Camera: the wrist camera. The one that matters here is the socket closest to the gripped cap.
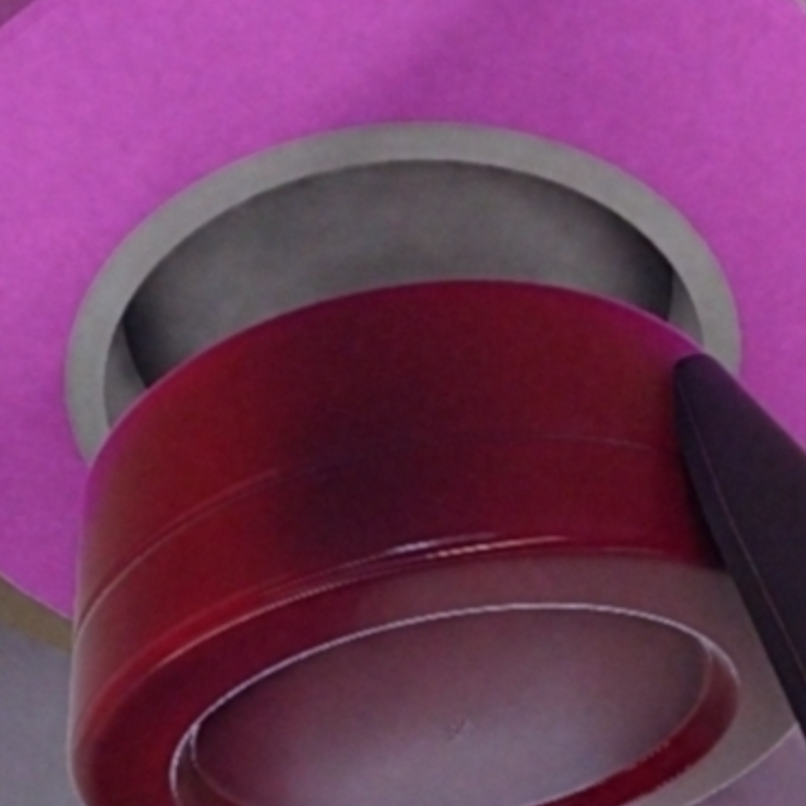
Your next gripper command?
Swing the gripped cap's rear end 3 degrees left and 5 degrees closer to the camera, pivoting on its leading end. Shift the gripped cap 2 mm farther from the camera. Then guide it straight in.
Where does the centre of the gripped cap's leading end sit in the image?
(422, 514)
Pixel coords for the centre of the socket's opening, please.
(410, 411)
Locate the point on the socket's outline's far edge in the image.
(426, 586)
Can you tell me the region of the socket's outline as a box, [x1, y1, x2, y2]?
[105, 158, 704, 588]
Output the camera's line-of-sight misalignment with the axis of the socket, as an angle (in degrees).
46
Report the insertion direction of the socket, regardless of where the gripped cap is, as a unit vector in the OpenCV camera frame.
[-0.08, -0.66, 0.75]
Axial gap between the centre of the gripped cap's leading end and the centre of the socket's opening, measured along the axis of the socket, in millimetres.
12 mm
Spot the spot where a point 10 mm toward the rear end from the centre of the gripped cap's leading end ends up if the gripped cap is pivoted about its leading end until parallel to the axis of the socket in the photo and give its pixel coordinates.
(434, 641)
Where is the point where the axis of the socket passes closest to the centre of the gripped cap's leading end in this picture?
(421, 533)
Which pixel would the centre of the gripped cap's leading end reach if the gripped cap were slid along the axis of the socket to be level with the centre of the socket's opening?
(411, 392)
